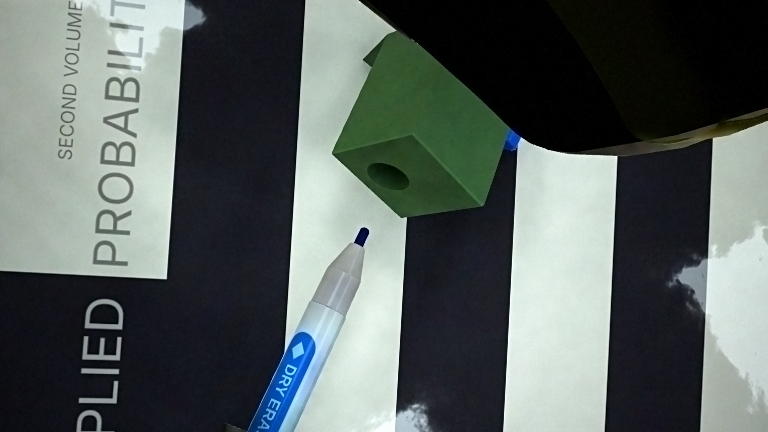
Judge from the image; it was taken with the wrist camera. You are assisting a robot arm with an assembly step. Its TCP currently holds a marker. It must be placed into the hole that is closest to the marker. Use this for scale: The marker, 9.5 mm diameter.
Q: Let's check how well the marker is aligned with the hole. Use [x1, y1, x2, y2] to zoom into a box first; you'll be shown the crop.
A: [220, 60, 520, 360]
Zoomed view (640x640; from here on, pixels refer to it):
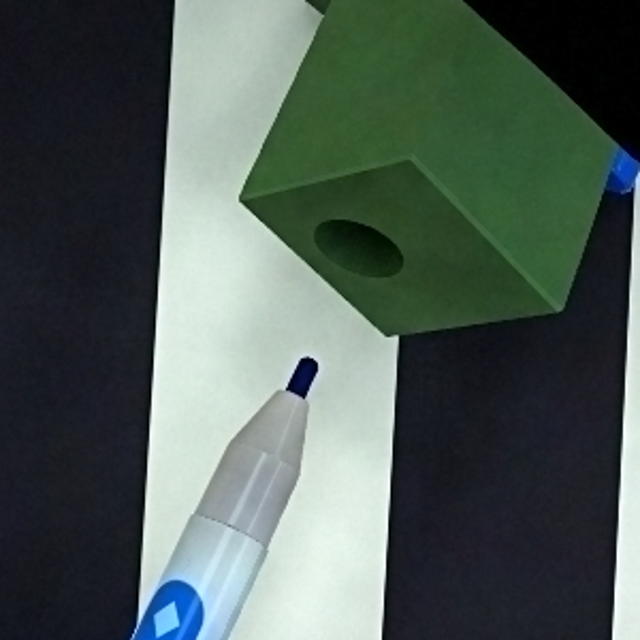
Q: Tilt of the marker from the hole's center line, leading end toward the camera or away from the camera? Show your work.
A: If it were straight, the marker would be seen about 64° from end-on
It's seen about 75° from end-on
Its back end leans 75 - 64 = 11° away from the camera, so its leading end points toward the camera
So: toward
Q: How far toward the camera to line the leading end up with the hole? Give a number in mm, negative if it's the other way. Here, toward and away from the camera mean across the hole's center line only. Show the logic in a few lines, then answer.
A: Leading end at [311, 358], hole at [358, 249]
Gap along the axis ≈ 12.0 mm
Pushed straight in, it lands at [347, 274]
Its miss has a component of 27.8 px away from the camera
Scale that way ≈ 4.33 px/mm
Offset = 27.8 / 4.33 = 6.4 mm
So: 6.4
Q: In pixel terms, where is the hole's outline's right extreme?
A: [402, 267]
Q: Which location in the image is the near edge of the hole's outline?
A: [368, 226]
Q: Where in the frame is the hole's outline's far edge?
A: [349, 271]
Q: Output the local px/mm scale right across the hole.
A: 8.8
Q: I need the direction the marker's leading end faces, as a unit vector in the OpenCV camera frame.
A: [0.40, -0.87, 0.29]
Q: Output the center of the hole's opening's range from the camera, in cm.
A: 18.9 cm
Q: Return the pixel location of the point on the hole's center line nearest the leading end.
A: [322, 335]
